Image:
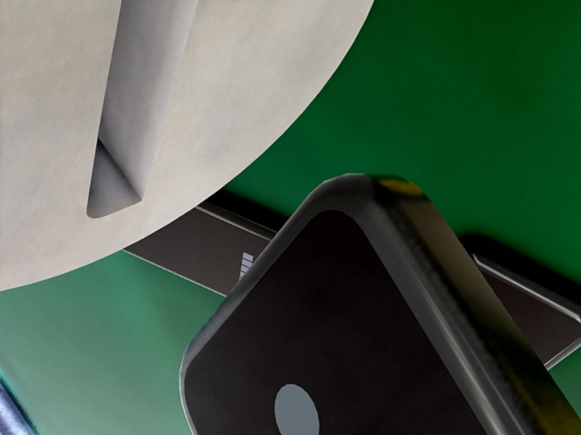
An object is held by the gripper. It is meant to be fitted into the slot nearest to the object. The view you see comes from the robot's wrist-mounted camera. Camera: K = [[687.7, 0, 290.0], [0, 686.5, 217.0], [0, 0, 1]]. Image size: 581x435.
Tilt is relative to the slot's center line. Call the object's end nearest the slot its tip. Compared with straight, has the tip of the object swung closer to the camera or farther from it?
farther
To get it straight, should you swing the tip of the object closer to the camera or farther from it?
closer
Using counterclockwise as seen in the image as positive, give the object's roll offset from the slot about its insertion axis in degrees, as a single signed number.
-14
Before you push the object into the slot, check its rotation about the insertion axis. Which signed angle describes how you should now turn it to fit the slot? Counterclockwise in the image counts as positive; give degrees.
+14°
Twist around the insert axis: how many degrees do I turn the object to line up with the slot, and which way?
14°, counterclockwise
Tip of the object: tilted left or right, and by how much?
Right by 8°
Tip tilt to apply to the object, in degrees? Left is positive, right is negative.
+8°
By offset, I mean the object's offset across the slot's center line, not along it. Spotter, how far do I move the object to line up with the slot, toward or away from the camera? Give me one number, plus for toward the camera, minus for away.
+11.0 mm
